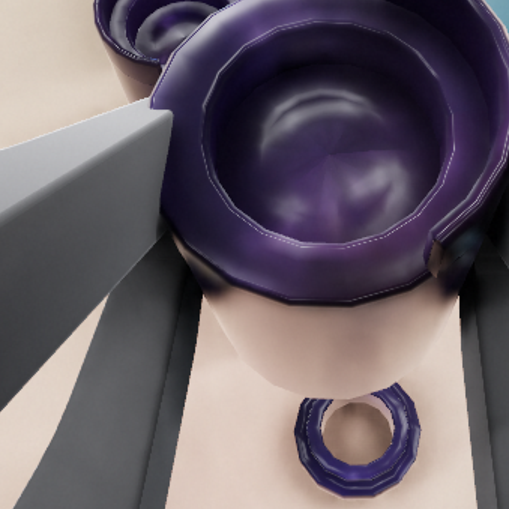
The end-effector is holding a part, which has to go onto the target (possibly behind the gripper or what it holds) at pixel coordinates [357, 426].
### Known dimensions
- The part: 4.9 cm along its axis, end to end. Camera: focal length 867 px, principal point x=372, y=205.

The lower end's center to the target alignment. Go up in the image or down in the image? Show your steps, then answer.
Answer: Lower end at x=334, y=280, target at x=357, y=426
Gap along the axis ≈ 65.7 mm
Pushed straight on, it lands at x=340, y=398
Its miss has a component of 27.7 px up in the image
Scale that way ≈ 5.15 px/mm
Offset = 27.7 / 5.15 = 5.4 mm
=> Down
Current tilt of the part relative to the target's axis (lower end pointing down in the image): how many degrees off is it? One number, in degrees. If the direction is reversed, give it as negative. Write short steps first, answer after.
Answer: Lower end at x=334, y=280
30 mm back along its center line: x=330, y=189
If it were straight, that would be at x=328, y=171
The difference has a component of 17.6 px down in the image
At about 9.21 px/mm, that's 17.6 / 9.21 = 1.9 mm
Its back end leans asin(1.9 / 30) = 4° that way, so its lower end points up in the image
=> -4
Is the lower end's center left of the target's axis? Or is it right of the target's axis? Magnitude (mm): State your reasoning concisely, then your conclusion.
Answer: Lower end at x=334, y=280, target at x=357, y=426
Gap along the axis ≈ 65.7 mm
Pushed straight on, it lands at x=340, y=398
Its miss has a component of 17.9 px left
Scale that way ≈ 5.12 px/mm
Offset = 17.9 / 5.12 = 3.5 mm
=> 3.5 mm left
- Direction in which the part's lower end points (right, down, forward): [-0.03, 0.37, 0.93]
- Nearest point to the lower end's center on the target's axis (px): x=361, y=320
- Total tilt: 4 deg
